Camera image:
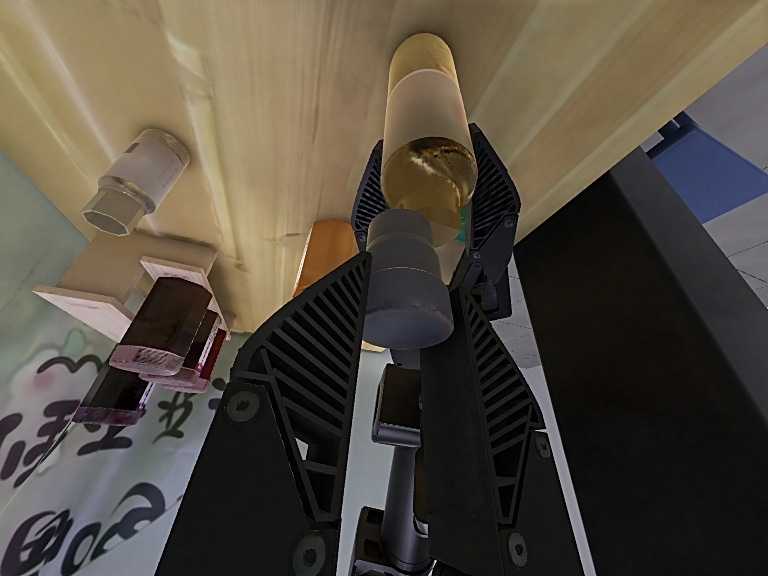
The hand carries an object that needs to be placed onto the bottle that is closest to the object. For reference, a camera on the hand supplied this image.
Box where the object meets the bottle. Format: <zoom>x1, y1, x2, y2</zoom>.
<zoom>280, 200, 490, 410</zoom>
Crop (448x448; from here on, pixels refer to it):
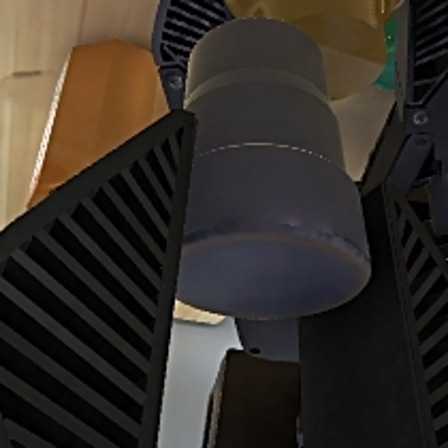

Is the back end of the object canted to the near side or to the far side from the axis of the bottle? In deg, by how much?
3° to the near side

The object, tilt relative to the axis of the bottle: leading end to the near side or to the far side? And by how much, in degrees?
3° to the far side

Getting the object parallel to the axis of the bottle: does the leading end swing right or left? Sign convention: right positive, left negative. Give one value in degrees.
1

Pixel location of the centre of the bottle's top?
(321, 62)

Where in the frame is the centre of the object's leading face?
(256, 71)

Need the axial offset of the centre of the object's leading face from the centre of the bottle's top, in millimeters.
2.7

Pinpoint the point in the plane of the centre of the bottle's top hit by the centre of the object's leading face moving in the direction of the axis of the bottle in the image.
(256, 61)

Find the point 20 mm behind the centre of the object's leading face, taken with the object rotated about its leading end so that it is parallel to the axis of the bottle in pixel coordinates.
(254, 156)
